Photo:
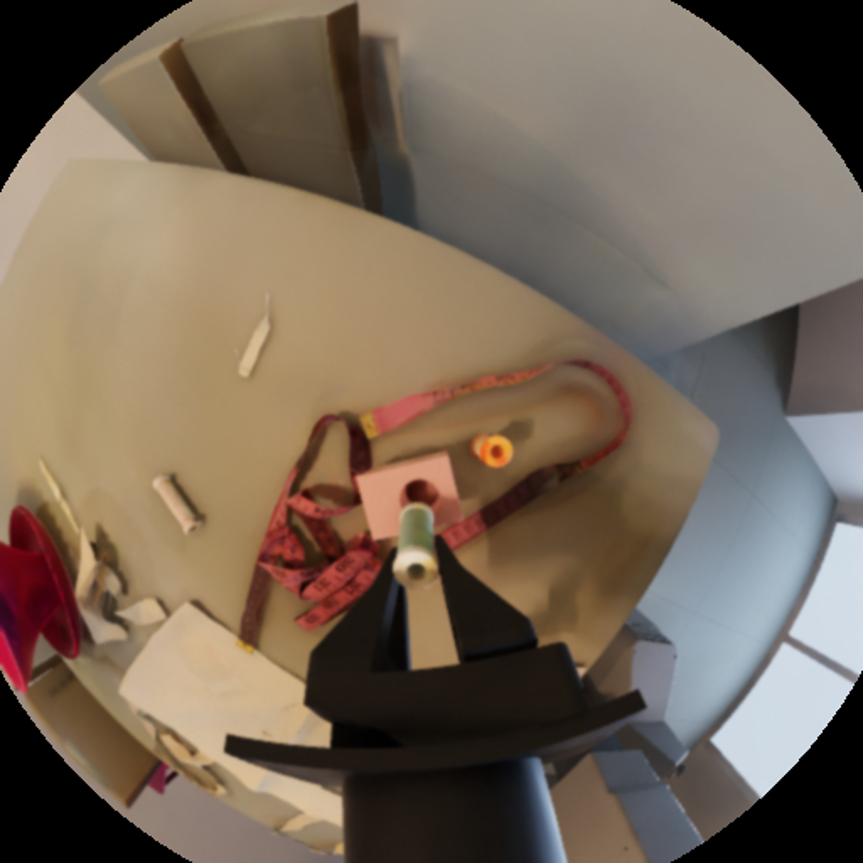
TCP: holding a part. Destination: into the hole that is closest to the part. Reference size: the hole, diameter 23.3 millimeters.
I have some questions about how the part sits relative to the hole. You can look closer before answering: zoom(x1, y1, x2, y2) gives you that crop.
zoom(330, 430, 500, 600)
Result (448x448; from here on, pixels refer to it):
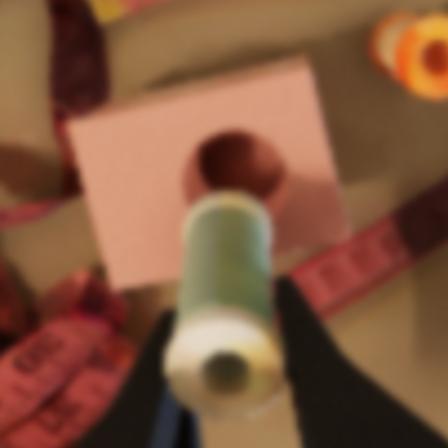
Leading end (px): (227, 229)
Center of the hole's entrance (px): (235, 183)
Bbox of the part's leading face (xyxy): [183, 188, 271, 269]
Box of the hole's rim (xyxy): [182, 130, 288, 234]
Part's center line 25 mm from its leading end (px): (226, 282)
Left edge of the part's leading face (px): (183, 230)
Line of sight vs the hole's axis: 11 degrees
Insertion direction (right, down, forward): [0.03, 0.02, 1.00]
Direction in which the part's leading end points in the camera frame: [-0.03, -0.14, 0.99]
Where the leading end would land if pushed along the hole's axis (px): (231, 216)
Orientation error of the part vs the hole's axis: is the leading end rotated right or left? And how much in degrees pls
3 degrees left
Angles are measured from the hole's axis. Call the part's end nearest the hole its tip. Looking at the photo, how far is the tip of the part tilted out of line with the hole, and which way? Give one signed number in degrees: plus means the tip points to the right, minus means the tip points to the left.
-3°
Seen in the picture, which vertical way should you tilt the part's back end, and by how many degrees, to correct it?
Up, 9°
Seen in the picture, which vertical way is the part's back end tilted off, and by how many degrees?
Down, 9°
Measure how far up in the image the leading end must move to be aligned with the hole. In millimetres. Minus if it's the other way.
7
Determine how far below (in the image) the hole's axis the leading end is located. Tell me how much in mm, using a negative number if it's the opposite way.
7
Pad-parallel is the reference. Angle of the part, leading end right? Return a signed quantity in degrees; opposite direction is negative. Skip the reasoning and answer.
1
